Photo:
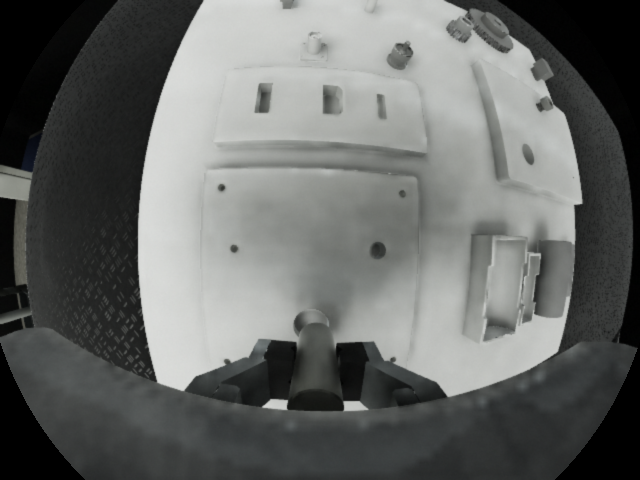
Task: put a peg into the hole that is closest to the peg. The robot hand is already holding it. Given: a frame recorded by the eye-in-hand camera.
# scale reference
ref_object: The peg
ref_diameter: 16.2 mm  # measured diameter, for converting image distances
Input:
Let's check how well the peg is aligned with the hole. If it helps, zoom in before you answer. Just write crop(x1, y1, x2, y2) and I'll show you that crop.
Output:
crop(220, 290, 380, 450)
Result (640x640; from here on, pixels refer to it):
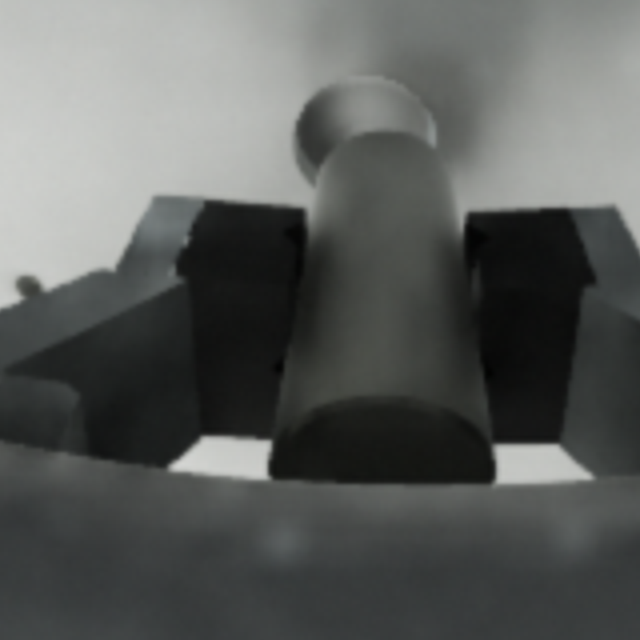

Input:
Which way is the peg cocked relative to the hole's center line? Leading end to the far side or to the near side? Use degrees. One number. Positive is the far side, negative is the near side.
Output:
-1

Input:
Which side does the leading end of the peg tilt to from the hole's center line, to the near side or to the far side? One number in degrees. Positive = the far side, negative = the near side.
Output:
-1

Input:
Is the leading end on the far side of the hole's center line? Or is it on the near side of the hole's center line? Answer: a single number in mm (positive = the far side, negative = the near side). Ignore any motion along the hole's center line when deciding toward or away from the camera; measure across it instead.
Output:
3.8

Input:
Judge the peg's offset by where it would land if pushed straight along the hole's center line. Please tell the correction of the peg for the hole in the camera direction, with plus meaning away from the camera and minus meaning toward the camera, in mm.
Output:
-3.8 mm

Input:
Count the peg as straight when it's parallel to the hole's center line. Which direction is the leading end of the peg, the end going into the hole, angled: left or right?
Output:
right

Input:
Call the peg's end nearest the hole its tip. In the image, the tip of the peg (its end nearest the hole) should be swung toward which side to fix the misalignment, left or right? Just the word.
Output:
left
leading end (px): [385, 190]
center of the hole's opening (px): [364, 143]
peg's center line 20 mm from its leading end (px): [384, 278]
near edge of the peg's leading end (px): [375, 128]
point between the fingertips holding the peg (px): [384, 261]
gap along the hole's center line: 6.6 mm
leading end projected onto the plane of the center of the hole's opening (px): [381, 168]
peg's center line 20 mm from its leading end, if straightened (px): [400, 272]
